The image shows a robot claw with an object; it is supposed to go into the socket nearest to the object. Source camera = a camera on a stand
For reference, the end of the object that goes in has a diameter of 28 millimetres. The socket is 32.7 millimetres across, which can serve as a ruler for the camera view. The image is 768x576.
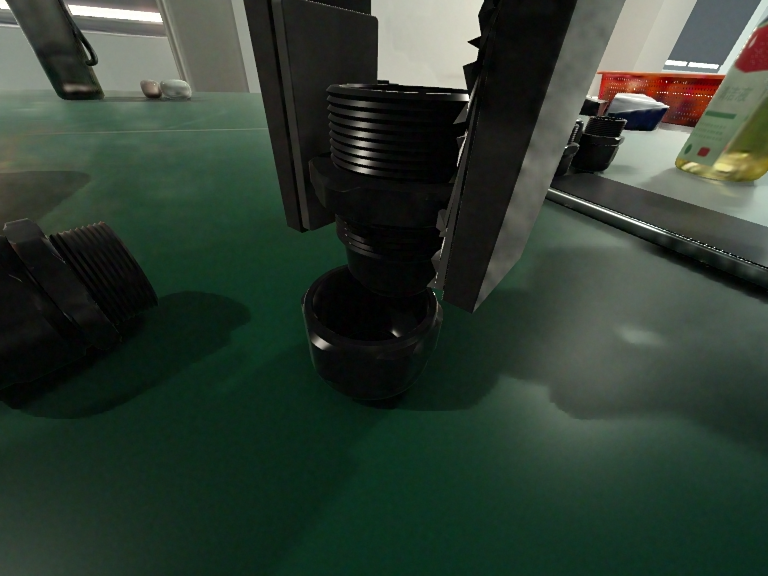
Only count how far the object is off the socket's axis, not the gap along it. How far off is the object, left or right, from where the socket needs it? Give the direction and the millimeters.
6.5 mm right

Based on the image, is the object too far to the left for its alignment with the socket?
No

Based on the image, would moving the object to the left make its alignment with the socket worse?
No

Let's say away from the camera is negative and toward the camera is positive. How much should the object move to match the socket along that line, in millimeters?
+5.4 mm

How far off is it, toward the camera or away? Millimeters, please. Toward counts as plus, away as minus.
-5.4 mm
